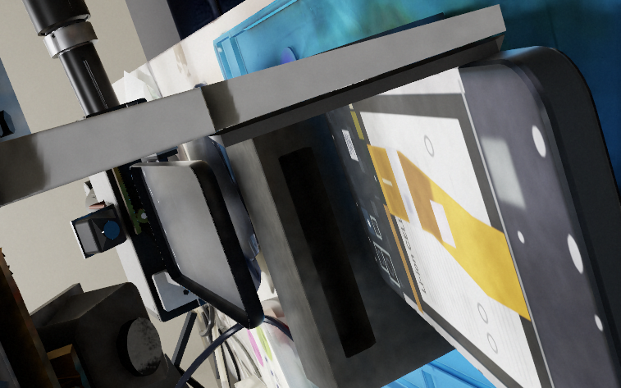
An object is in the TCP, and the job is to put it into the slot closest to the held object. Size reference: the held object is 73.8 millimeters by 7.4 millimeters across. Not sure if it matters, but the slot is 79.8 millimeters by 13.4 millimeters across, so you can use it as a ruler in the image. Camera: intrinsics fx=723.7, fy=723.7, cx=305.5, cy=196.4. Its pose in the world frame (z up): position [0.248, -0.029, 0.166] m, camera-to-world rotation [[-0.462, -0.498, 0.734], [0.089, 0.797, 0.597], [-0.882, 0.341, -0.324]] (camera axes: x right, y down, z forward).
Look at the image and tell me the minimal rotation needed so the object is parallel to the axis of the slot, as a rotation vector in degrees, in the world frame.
[6, -11, 1]
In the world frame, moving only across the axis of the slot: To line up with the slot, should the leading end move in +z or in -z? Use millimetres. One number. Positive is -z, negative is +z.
-14.7
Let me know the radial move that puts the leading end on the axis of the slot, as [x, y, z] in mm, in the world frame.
[-11.8, 20.8, 14.7]
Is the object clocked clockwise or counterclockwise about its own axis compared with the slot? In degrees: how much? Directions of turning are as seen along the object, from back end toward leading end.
1° counterclockwise
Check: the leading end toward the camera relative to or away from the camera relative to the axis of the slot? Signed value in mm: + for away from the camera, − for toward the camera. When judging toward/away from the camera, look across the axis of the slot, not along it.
1.1
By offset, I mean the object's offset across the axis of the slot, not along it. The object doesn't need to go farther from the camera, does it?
No, it doesn't.
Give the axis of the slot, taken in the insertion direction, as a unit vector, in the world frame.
[0.87, 0.49, 0.00]
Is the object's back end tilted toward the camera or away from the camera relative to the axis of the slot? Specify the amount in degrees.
11° toward
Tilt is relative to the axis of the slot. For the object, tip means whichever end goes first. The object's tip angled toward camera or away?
away
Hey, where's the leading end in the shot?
(357, 179)
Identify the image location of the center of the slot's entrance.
(328, 253)
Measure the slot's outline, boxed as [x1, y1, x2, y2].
[277, 144, 376, 359]
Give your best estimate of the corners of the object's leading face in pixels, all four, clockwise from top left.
(317, 95), (336, 88), (395, 260), (376, 267)
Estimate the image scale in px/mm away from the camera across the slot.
2.5
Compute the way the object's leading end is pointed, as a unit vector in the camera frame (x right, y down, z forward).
[-0.15, -0.13, 0.98]
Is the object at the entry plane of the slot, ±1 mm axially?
No
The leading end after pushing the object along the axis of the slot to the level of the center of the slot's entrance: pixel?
(344, 179)
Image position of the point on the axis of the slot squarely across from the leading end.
(341, 257)
